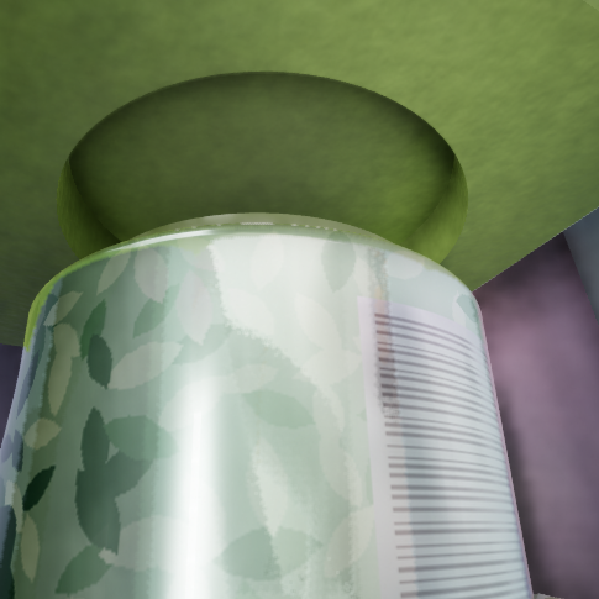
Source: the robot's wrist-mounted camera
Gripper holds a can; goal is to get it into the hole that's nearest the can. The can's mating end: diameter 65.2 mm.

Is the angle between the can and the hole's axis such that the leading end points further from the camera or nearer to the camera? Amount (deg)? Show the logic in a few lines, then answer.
If it were straight, the can would be seen about 60° from end-on
It's seen about 65° from end-on
Its back end leans 65 - 60 = 5° further from the camera, so its leading end points nearer to the camera
Final answer: Nearer, 5°
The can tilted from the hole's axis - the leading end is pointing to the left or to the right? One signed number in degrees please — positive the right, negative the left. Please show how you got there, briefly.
Leading end at [264, 300]
30 mm back along its center line: [264, 497]
If it were straight, that would be at [268, 495]
The difference has a component of 5.1 px to the left
At about 7.39 px/mm, that's 5.1 / 7.39 = 0.7 mm
Its back end leans asin(0.7 / 30) = 1° that way, so its leading end points to the right
Final answer: 1
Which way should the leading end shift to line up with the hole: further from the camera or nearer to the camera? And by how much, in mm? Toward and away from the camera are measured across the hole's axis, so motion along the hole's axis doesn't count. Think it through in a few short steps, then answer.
Leading end at [264, 300], hole at [270, 240]
Gap along the axis ≈ 11.9 mm
Pushed straight in, it lands at [262, 240]
Its miss has a component of 0.2 px nearer to the camera
Scale that way ≈ 3.44 px/mm
Offset = 0.2 / 3.44 = 0.1 mm
Final answer: Further, 0.1 mm
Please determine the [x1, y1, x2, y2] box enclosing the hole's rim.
[57, 71, 468, 327]
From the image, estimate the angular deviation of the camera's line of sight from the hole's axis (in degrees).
54°
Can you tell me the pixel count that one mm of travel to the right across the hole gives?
5.8
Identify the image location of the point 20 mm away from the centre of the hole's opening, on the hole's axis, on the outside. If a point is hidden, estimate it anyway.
[273, 346]
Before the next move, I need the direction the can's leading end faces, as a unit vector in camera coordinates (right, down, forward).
[-0.04, -0.91, 0.42]
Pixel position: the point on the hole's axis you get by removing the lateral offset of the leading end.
[271, 300]
